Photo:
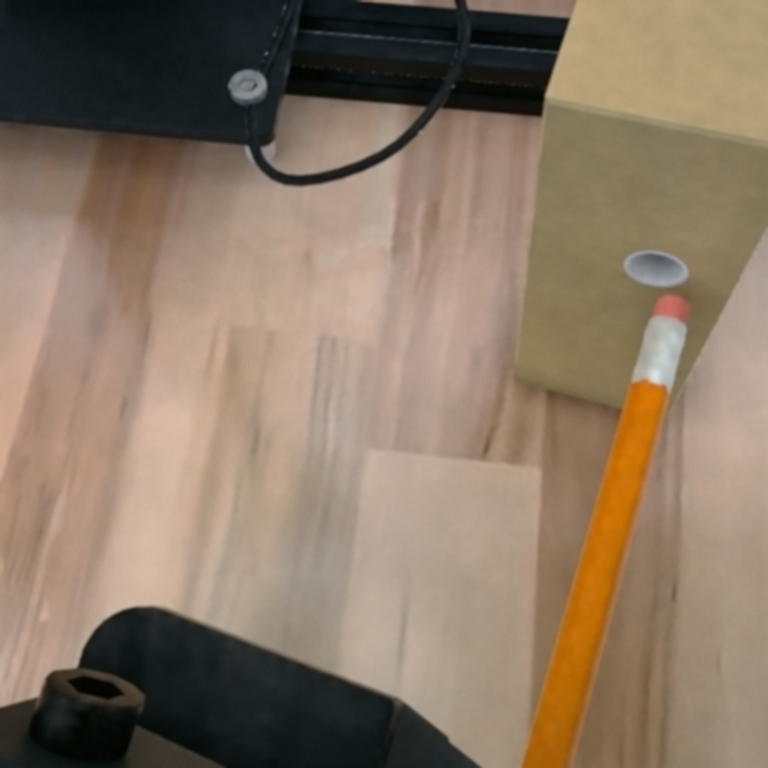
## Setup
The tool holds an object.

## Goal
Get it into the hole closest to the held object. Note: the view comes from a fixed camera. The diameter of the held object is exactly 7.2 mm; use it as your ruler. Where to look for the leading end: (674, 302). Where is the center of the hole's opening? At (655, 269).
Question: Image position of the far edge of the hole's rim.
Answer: (652, 284)
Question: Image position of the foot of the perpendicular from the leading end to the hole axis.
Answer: (651, 285)
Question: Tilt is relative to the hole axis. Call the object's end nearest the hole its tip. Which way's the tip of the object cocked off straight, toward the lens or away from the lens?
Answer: Away
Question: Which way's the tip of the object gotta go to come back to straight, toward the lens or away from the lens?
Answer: Toward
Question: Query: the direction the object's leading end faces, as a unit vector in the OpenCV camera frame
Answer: [0.35, -0.85, 0.39]
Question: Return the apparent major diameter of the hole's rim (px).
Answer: 58 px
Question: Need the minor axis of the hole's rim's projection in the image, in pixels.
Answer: 31 px
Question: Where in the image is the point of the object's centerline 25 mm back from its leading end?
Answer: (642, 417)
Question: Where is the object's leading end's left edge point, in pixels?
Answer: (657, 298)
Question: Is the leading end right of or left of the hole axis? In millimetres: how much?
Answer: right, 4.6 mm
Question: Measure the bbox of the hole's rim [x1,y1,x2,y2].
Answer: [627, 253, 684, 285]
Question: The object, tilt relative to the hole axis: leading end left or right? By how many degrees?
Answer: right, 2 deg
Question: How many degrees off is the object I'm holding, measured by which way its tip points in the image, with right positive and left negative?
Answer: 2°
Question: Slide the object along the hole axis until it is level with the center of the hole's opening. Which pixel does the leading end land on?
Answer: (677, 286)
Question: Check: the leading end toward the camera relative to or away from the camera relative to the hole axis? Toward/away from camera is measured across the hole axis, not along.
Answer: away
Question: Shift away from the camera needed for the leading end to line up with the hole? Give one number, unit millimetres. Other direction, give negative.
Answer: -4.3
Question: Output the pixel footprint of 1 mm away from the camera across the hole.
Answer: 2.9
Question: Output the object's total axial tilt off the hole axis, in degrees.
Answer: 3 deg
